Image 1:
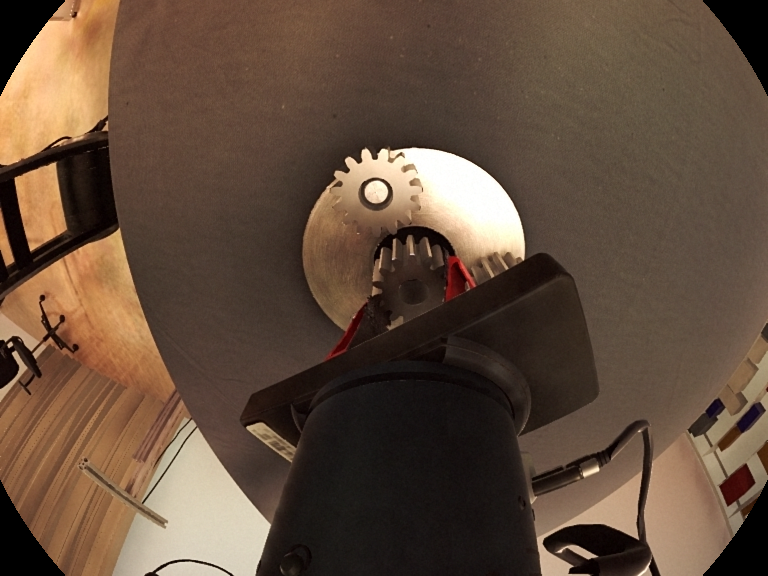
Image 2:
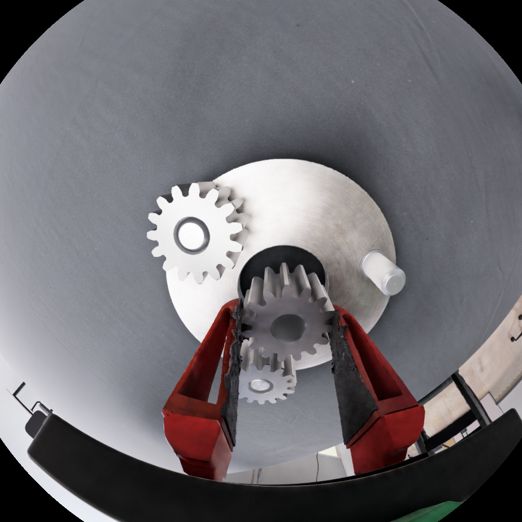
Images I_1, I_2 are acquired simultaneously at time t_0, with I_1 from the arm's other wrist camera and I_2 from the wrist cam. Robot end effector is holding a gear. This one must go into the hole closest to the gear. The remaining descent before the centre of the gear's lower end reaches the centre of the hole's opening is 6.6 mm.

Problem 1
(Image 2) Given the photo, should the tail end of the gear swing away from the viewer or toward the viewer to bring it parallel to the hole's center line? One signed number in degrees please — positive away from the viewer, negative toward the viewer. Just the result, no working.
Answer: 1

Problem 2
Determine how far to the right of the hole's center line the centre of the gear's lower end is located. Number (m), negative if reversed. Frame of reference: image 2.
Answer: 0.0005

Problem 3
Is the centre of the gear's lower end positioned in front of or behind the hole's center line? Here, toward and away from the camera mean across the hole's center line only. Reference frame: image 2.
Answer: Behind

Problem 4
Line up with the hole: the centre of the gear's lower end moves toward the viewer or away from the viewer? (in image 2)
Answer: Toward

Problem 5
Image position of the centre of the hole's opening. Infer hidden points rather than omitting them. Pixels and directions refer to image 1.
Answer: [414, 266]

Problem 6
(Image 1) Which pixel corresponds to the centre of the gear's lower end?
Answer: [411, 269]

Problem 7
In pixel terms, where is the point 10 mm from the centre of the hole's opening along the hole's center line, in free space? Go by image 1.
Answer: [415, 274]

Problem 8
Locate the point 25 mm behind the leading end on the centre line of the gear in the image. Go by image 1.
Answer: [413, 292]

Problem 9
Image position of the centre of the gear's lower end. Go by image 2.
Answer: [285, 299]

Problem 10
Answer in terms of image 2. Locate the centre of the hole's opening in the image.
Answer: [283, 289]

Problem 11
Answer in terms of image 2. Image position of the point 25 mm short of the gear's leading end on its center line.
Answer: [288, 328]

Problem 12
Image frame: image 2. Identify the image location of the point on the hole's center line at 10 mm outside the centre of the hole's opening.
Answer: [284, 298]

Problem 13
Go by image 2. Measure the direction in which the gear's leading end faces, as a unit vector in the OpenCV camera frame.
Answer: [0.05, -0.34, 0.94]

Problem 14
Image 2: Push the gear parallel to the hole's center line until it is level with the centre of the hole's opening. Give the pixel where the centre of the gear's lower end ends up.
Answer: [284, 293]

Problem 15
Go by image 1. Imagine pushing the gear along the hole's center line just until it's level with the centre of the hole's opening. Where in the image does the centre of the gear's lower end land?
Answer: [411, 264]
